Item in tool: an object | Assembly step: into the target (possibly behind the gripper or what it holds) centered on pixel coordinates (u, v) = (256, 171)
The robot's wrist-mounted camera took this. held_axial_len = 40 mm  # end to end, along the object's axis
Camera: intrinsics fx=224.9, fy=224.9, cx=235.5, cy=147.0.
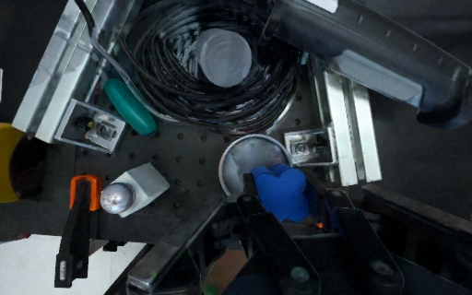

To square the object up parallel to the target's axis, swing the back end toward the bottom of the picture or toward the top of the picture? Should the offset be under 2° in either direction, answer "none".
none
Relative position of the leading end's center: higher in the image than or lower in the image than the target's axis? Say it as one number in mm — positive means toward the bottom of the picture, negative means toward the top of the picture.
12.4
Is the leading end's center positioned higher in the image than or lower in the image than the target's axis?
lower
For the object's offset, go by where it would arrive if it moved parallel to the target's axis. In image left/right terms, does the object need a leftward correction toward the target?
Yes
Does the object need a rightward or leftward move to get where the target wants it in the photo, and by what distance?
Leftward, 12.6 mm
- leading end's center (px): [271, 186]
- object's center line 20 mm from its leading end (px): [276, 191]
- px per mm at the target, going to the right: 1.2
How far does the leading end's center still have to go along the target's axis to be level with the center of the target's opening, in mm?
Can't tell exactly when looking along the axis: probably 0 to 15 mm. A look from the side would help.
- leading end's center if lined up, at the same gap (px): [256, 171]
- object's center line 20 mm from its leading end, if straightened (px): [276, 191]
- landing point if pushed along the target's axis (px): [270, 185]
